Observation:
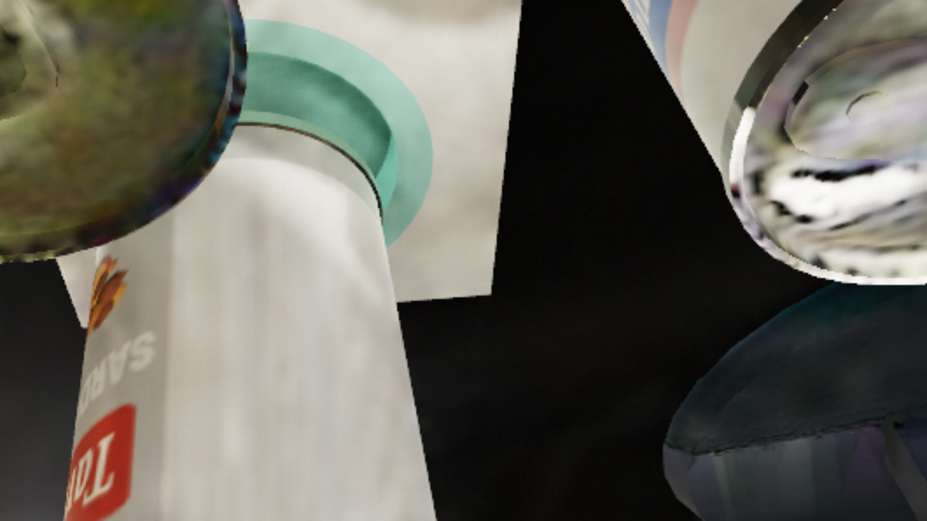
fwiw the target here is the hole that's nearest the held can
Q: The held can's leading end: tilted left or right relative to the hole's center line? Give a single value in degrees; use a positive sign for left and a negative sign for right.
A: 1
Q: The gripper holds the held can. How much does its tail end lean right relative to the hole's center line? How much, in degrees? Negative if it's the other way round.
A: 1
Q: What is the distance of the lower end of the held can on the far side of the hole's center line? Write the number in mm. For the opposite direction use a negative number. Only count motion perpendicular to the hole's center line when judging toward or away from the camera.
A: 5.5
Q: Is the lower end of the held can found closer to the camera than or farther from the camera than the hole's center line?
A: farther
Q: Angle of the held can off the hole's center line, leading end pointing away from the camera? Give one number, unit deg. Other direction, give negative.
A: 0
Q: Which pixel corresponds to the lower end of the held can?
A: (240, 218)
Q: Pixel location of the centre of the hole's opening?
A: (242, 177)
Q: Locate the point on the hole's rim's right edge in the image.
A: (397, 175)
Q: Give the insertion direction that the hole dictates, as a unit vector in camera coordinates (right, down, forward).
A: [-0.02, -0.67, 0.74]
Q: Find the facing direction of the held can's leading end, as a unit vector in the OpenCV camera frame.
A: [-0.04, -0.67, 0.74]
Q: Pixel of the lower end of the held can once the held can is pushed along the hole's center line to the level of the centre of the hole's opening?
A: (240, 198)
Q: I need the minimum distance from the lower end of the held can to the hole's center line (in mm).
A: 5.5
